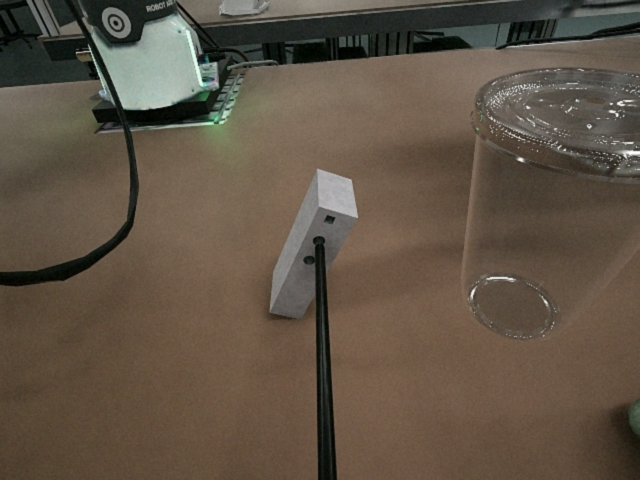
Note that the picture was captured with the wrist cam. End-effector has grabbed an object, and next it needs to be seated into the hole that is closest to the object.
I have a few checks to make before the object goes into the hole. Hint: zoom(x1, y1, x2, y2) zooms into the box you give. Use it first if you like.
zoom(270, 200, 370, 300)
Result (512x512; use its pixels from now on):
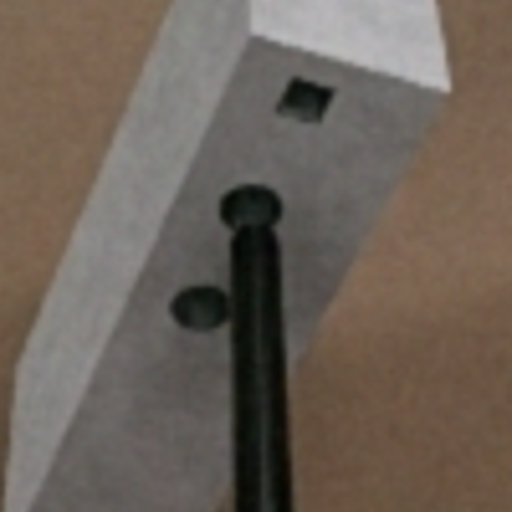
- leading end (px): (254, 244)
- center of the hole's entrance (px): (251, 209)
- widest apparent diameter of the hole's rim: 59 px
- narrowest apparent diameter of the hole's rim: 45 px
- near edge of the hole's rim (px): (250, 186)
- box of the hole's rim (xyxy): [221, 186, 280, 231]
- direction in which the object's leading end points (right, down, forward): [-0.02, -0.53, 0.85]
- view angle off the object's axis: 33 degrees
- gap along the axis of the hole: 2.0 mm
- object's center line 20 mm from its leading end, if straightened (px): (259, 369)
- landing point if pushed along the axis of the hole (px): (254, 232)
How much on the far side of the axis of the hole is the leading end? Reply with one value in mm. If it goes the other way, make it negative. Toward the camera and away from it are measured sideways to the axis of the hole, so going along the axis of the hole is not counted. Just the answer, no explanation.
3.5
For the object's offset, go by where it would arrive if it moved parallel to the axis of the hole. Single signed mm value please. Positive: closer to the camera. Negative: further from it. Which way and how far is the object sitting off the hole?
-3.5
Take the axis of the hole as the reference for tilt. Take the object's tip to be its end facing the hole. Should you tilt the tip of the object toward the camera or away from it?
toward
